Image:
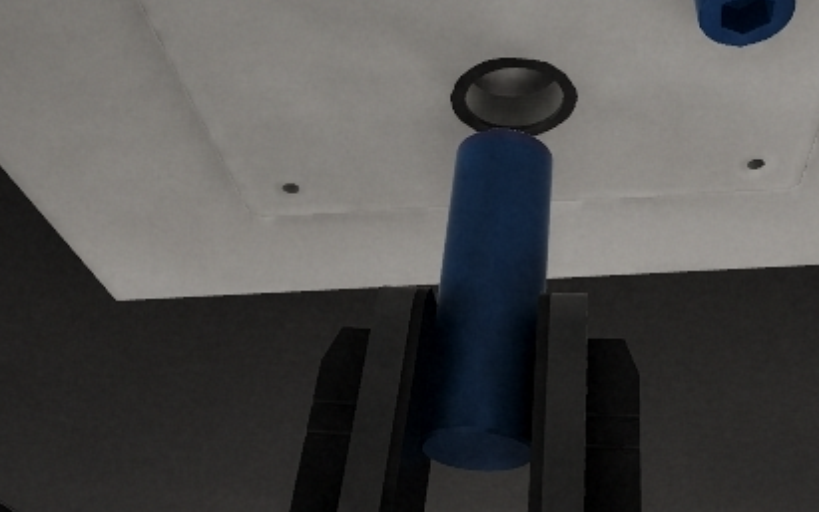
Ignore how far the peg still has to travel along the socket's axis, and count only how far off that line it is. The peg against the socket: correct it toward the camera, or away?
away
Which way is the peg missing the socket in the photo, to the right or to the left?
It's missing it to the left.
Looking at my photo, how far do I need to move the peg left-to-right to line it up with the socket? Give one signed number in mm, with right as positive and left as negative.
+1.9 mm
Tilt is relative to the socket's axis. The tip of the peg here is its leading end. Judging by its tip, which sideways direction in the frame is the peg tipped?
Right
